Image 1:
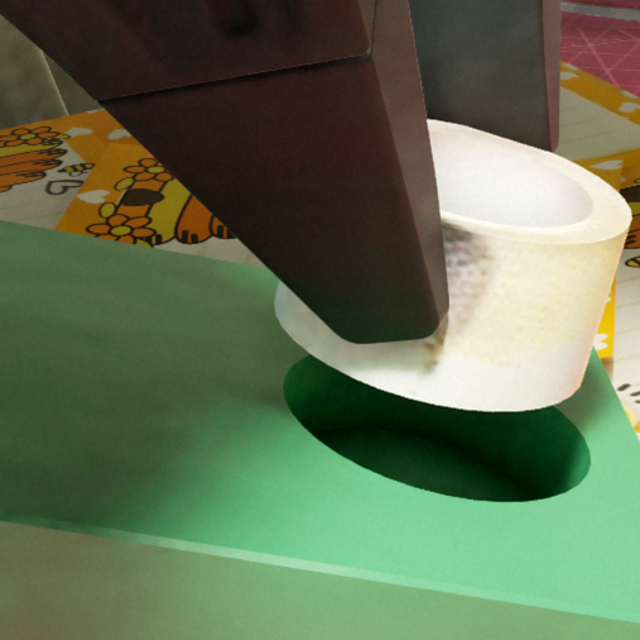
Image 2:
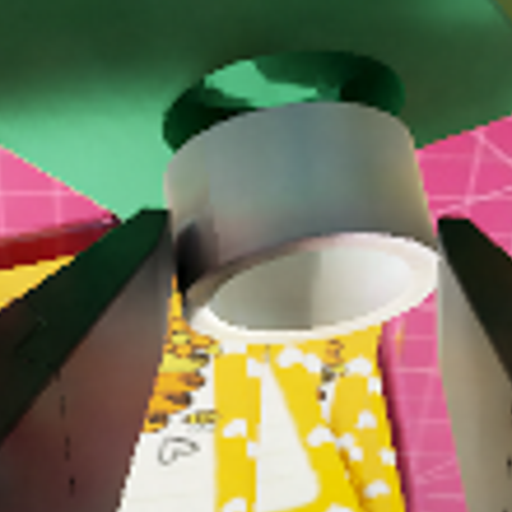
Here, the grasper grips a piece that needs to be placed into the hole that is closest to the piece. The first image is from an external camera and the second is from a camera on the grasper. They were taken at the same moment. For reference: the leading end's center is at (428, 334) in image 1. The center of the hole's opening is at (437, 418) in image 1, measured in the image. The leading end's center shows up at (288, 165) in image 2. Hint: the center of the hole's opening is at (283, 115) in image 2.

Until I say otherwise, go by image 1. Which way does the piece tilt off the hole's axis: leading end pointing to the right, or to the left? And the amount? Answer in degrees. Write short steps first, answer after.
Leading end at (428, 334)
10 mm back along its center line: (450, 251)
If it were straight, that would be at (452, 251)
The difference has a component of 1.1 px to the left
At about 9.36 px/mm, that's 1.1 / 9.36 = 0.1 mm
Its tail end leans asin(0.1 / 10) = 1° that way, so its leading end points to the right
Answer: right, 1°
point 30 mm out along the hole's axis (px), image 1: (509, 169)
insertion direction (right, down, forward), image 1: [-0.21, 0.89, 0.41]
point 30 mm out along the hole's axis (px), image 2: (321, 313)
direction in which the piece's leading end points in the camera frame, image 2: [-0.13, -0.82, 0.55]
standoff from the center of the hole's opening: 9.6 mm
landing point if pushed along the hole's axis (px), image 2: (277, 105)
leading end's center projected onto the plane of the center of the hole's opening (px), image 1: (407, 411)
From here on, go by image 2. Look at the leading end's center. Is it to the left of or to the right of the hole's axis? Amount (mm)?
left, 0.7 mm
